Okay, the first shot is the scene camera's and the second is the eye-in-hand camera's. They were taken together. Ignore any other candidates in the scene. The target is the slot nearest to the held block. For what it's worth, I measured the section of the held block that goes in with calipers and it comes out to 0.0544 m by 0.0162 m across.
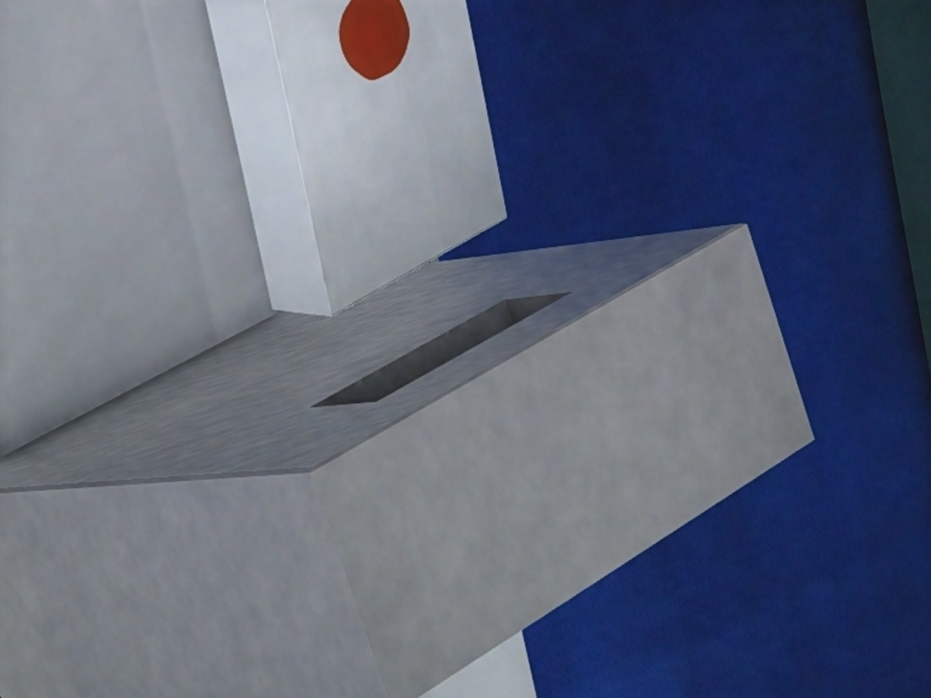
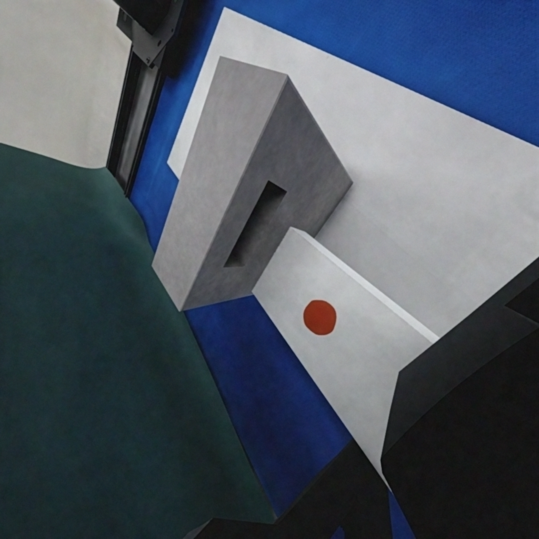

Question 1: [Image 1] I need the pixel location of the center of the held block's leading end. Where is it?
(392, 263)
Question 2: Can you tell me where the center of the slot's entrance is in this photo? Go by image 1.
(442, 348)
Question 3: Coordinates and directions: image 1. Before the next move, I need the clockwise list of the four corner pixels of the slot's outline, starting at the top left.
(308, 407), (504, 299), (572, 291), (376, 401)
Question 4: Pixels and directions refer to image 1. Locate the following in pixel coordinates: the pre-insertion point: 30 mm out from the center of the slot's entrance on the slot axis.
(394, 203)
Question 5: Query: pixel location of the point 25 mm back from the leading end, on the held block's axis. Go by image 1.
(367, 145)
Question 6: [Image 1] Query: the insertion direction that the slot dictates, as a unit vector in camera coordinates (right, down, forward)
[0.31, 0.93, 0.21]
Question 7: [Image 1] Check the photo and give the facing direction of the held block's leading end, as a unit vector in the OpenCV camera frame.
[0.18, 0.92, 0.34]
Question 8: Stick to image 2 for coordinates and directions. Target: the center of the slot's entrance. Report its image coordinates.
(254, 230)
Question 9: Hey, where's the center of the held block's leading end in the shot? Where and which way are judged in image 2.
(277, 262)
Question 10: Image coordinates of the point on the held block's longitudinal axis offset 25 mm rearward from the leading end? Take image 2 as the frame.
(299, 286)
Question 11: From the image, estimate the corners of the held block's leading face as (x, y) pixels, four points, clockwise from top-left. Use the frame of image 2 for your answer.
(290, 226), (305, 231), (267, 290), (251, 291)
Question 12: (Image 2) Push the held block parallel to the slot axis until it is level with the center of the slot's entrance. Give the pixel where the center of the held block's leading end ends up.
(264, 250)
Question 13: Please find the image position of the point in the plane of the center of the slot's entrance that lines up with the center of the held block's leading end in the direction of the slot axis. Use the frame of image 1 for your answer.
(414, 330)
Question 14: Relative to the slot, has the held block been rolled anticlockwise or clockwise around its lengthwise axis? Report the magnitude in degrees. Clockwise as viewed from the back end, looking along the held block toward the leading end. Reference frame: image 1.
2° anticlockwise
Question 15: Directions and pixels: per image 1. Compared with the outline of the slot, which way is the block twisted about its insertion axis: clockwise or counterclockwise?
It's twisted counterclockwise.
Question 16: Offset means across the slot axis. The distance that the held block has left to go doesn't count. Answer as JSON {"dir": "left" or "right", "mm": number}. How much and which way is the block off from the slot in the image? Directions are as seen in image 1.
{"dir": "left", "mm": 4.1}
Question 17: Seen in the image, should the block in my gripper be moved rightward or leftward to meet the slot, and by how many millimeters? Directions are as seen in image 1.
Rightward, 4.1 mm
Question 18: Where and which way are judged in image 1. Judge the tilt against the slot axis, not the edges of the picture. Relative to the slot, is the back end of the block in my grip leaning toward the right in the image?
Yes
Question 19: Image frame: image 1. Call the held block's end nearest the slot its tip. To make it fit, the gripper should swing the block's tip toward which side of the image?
Right
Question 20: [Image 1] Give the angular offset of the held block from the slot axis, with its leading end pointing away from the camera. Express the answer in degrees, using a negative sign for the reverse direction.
8
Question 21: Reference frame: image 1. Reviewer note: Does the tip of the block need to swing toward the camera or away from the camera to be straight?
The tip needs to swing 8° toward the camera.
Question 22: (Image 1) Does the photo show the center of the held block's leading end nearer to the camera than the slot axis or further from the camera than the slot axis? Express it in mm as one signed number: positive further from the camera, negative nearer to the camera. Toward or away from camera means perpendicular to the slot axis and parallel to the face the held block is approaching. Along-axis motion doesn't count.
25.3
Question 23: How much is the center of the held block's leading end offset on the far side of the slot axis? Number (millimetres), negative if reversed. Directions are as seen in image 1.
25.3
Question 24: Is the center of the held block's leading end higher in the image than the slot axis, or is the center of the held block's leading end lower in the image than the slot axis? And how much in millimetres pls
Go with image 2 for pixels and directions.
5.3 mm lower
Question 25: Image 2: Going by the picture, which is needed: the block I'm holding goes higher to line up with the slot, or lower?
higher
